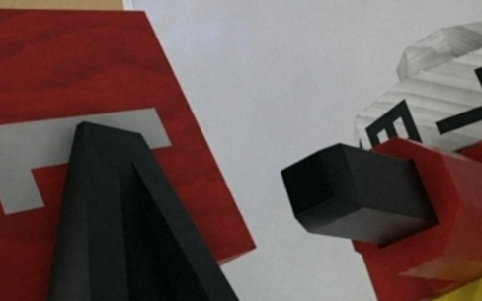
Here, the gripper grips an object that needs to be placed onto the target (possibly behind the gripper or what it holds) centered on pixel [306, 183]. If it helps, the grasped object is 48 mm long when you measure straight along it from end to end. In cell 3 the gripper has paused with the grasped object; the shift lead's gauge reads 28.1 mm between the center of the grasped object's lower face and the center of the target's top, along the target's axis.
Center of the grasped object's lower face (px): (156, 149)
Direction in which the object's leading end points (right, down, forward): [0.70, 0.00, 0.72]
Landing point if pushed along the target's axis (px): (270, 172)
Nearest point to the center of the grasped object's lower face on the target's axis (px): (192, 159)
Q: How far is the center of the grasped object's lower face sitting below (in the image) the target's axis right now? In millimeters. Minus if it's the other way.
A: -0.5
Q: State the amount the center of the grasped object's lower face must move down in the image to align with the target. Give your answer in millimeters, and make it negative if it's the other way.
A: +0.5
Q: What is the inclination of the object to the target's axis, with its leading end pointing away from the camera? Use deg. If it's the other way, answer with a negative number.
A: +8
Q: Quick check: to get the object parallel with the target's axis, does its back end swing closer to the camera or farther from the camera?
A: Farther
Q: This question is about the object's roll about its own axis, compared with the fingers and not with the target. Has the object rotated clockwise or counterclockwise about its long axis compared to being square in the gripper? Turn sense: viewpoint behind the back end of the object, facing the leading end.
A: Counterclockwise
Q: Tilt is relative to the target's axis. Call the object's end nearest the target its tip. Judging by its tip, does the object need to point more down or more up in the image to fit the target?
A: down
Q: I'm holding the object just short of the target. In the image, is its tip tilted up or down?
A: Up
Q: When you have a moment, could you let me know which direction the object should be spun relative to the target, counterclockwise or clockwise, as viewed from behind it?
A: Clockwise
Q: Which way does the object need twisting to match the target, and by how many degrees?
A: Clockwise, 6°
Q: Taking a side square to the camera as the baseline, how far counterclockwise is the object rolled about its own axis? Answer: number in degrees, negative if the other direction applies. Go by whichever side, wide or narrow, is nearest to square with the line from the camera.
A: +18
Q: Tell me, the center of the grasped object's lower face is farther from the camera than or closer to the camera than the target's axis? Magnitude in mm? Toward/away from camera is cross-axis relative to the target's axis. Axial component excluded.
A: 8.0 mm farther
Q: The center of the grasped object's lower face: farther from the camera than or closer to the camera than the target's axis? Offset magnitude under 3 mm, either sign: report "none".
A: Farther
